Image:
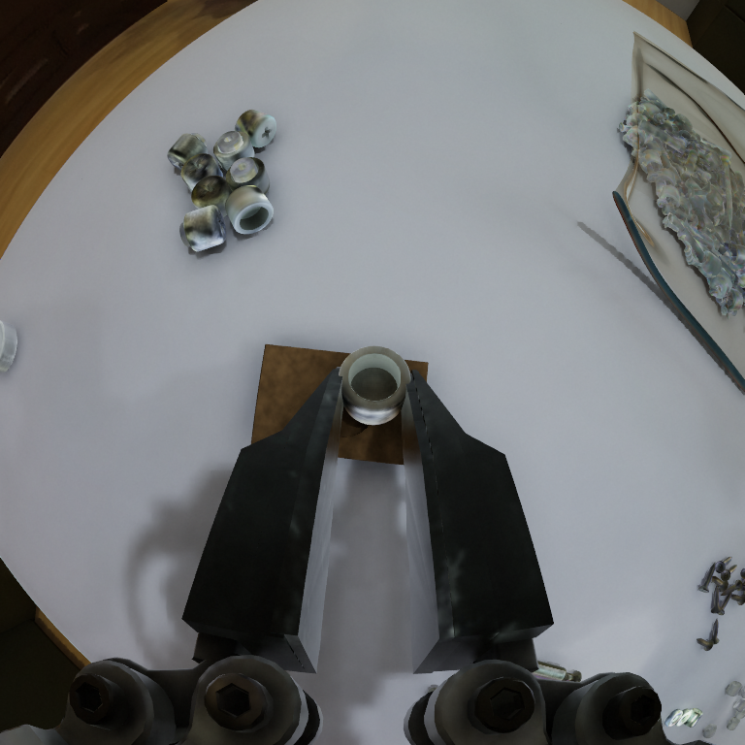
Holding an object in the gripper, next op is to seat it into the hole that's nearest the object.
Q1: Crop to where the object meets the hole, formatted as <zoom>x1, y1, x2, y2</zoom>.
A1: <zoom>240, 300, 460, 520</zoom>
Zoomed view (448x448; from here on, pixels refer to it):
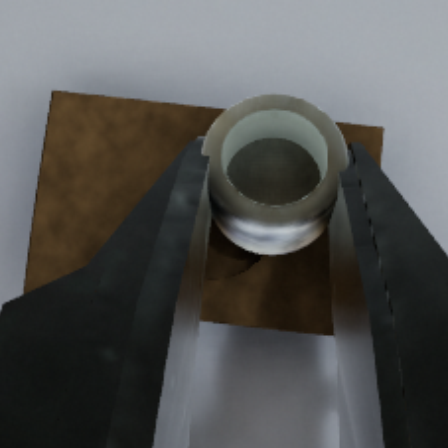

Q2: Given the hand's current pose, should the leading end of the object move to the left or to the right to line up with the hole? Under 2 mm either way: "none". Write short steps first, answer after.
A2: Leading end at (271, 199), hole at (212, 214)
Gap along the axis ≈ 6.2 mm
Pushed straight in, it lands at (271, 203)
Its miss has a component of 58.8 px to the right
Scale that way ≈ 8.12 px/mm
Offset = 58.8 / 8.12 = 7.2 mm
Final answer: left

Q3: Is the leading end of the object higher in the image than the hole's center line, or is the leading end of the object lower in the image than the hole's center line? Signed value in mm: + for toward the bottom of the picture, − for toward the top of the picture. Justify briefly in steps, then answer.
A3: Leading end at (271, 199), hole at (212, 214)
Gap along the axis ≈ 6.2 mm
Pushed straight in, it lands at (271, 203)
Its miss has a component of 11.5 px toward the top of the picture
Scale that way ≈ 8.1 px/mm
Offset = 11.5 / 8.1 = 1.4 mm
Final answer: -1.4

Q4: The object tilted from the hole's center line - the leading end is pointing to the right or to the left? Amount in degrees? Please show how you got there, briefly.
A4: Leading end at (271, 199)
10 mm back along its center line: (274, 162)
If it were straight, that would be at (272, 191)
The difference has a component of 2.0 px to the right
At about 9.81 px/mm, that's 2.0 / 9.81 = 0.2 mm
Its rear end leans asin(0.2 / 10) = 1° that way, so its leading end points to the left
Final answer: 1 degree left

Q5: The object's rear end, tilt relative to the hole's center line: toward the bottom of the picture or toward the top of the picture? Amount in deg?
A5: 17 degrees up

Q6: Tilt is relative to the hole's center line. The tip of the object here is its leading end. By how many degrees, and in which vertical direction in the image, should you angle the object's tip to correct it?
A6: 17° up
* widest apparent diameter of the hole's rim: 129 px
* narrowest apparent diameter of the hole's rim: 128 px
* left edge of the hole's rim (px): (148, 214)
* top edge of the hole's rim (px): (213, 150)
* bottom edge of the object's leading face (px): (272, 259)
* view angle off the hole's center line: 5 degrees
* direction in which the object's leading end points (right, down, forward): [-0.03, 0.44, 0.90]
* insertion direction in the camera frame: [-0.01, 0.15, 0.99]
